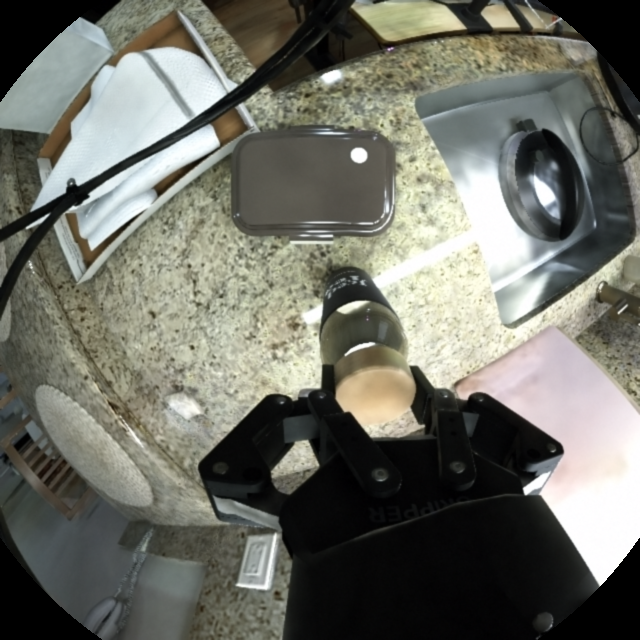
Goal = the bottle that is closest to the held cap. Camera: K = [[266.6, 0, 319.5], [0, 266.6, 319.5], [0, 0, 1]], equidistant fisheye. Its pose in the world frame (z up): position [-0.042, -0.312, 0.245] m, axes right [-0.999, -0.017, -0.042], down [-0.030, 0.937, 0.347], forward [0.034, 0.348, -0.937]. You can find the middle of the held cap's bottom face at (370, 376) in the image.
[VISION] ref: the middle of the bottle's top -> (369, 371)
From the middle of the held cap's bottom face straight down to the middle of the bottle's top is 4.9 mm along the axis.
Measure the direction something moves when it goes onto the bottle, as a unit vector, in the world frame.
[0.00, 0.00, -1.00]

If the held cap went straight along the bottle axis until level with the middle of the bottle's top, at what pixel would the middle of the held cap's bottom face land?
(369, 372)

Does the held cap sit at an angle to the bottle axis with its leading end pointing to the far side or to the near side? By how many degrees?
9.1° to the near side

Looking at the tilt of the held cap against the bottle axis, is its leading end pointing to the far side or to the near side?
Near side

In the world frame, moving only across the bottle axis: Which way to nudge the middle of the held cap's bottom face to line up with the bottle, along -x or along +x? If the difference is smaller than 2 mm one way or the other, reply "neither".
neither

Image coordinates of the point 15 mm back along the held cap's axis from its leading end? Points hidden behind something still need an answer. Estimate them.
(373, 393)

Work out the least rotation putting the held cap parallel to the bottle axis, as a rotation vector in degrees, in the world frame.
[9, 1, 0]

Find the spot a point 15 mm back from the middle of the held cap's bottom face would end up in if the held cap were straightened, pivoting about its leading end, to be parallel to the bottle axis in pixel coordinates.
(373, 389)

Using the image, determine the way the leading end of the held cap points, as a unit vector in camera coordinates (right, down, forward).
[0.03, -0.49, 0.87]
